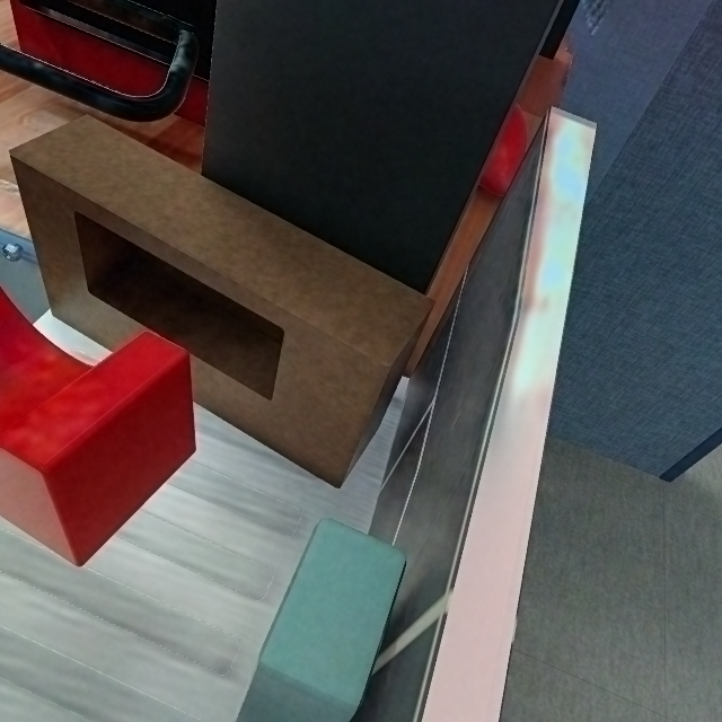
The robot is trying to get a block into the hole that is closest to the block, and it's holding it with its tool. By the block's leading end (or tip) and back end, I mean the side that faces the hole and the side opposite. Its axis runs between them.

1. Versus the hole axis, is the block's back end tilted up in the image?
yes
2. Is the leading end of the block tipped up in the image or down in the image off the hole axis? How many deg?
down, 3°
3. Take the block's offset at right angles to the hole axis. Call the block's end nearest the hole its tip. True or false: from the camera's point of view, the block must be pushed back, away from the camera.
True
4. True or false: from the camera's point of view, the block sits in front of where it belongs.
True
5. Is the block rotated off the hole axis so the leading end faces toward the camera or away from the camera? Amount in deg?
away, 3°
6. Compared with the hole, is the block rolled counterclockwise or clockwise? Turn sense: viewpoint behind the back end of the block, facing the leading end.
counterclockwise
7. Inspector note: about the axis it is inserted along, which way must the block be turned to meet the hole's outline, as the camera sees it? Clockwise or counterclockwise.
clockwise
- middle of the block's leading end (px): x=72, y=339
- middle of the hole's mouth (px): x=176, y=309
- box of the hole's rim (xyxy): [72, 208, 284, 401]
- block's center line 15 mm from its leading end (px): x=6, y=383
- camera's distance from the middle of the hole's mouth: 15.8 cm
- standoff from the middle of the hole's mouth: 31 mm
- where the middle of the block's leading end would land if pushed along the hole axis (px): x=175, y=260
